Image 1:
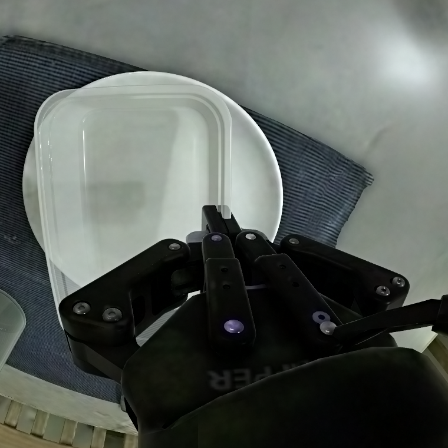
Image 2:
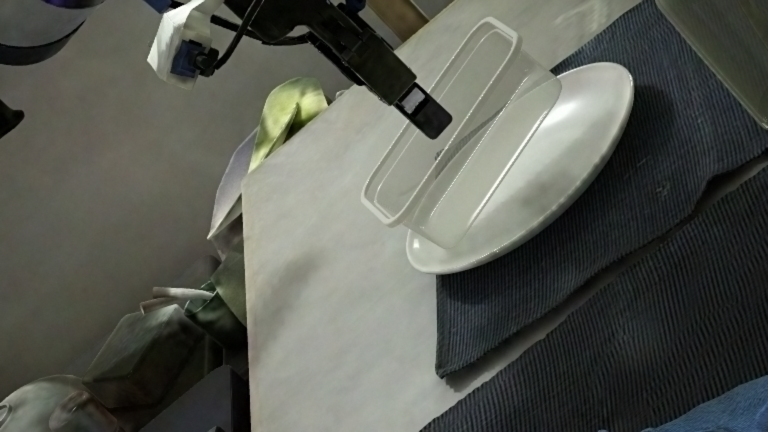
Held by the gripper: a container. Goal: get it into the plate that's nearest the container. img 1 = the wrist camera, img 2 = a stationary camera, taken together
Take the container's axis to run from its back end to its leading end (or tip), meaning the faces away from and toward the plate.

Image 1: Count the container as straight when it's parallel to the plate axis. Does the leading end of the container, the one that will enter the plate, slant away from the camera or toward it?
away

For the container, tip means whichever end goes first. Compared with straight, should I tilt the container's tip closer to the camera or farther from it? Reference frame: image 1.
Closer to the camera.

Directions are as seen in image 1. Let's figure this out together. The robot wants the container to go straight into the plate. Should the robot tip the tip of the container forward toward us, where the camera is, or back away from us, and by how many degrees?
Forward toward us, 11 degrees.

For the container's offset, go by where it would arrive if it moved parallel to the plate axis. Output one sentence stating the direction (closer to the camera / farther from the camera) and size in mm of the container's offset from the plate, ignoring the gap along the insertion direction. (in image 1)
The container is 8.2 mm closer to the camera.

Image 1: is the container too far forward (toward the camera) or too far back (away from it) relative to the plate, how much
too far forward, 8.2 mm

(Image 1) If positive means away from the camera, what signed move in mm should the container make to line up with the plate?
+8.2 mm
